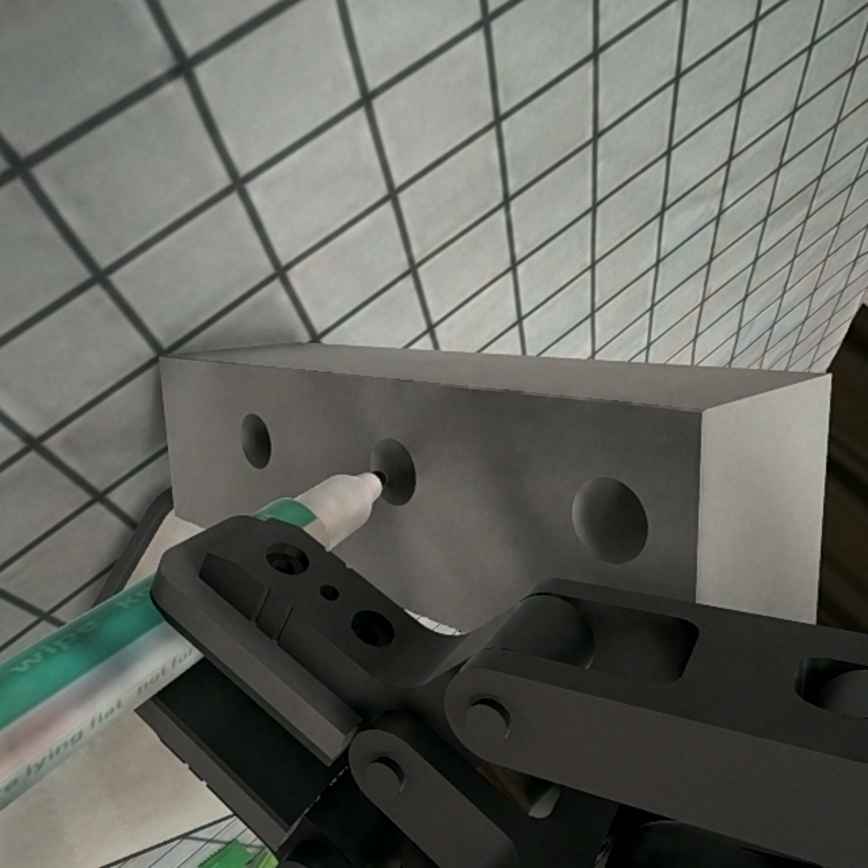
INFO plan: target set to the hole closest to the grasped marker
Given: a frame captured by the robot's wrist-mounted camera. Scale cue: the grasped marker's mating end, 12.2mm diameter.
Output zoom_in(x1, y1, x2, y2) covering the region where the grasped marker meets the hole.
zoom_in(230, 350, 470, 590)
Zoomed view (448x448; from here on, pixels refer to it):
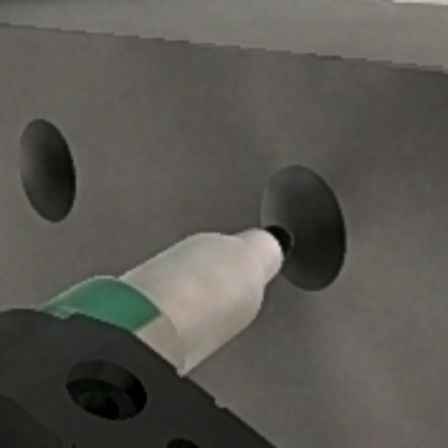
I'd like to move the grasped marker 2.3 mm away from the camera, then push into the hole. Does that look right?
Not yet. That move goes the wrong way. Tilt the grasped marker's back end 11 degrees up in the image and 17 degrees away from the camera, pivoting on its leading end. Shift the grasped marker 2.3 mm toward the camera. Then guide it straight in.
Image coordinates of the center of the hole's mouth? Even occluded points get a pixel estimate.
(302, 228)
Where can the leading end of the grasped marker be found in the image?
(288, 233)
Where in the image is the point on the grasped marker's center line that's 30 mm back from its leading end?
(147, 328)
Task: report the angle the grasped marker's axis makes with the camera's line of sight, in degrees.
36 degrees
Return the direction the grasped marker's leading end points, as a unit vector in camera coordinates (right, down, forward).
[0.44, -0.29, 0.85]
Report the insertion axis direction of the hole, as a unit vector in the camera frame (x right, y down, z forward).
[0.71, -0.16, 0.68]
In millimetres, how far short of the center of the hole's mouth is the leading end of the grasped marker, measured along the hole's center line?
0.4 mm
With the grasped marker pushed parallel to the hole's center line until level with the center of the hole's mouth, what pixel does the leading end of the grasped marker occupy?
(291, 233)
